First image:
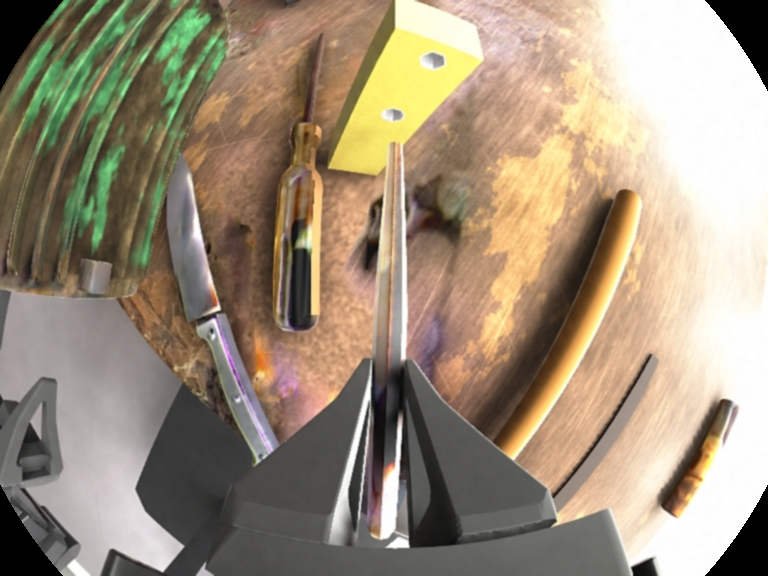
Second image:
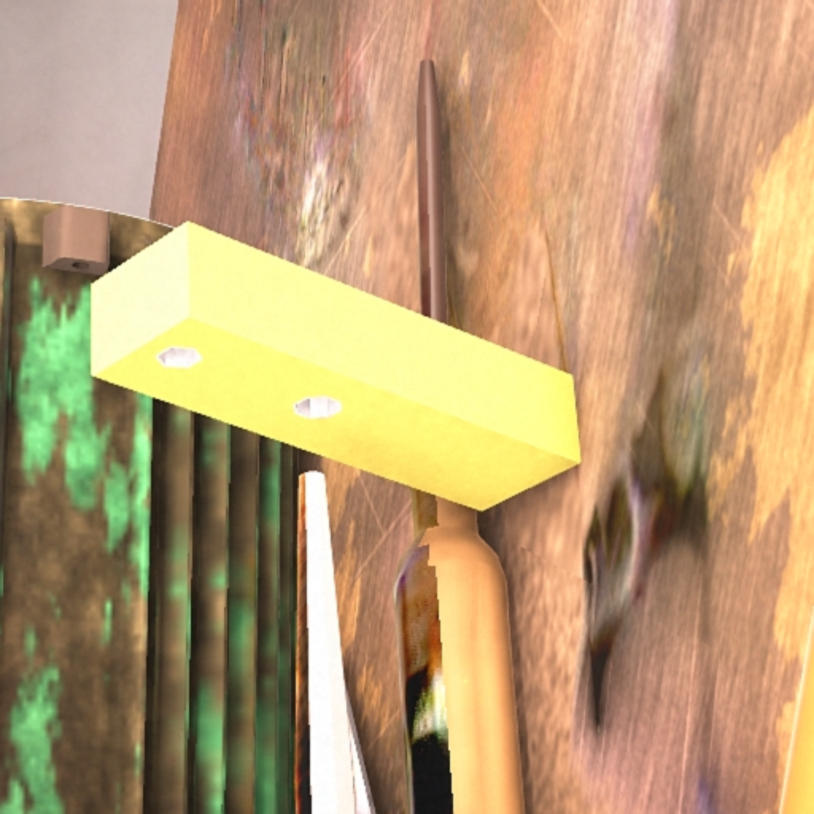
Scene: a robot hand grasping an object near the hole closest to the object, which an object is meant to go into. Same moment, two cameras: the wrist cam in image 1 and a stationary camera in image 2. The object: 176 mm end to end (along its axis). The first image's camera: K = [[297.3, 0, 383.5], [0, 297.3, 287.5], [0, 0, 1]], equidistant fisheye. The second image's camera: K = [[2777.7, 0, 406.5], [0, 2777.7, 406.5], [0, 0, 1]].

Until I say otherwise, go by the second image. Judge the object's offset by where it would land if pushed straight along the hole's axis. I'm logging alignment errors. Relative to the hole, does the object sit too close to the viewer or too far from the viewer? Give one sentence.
It sits too close to the viewer.
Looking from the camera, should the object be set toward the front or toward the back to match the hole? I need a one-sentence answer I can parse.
It should be set toward the back.
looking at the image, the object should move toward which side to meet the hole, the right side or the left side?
the right side
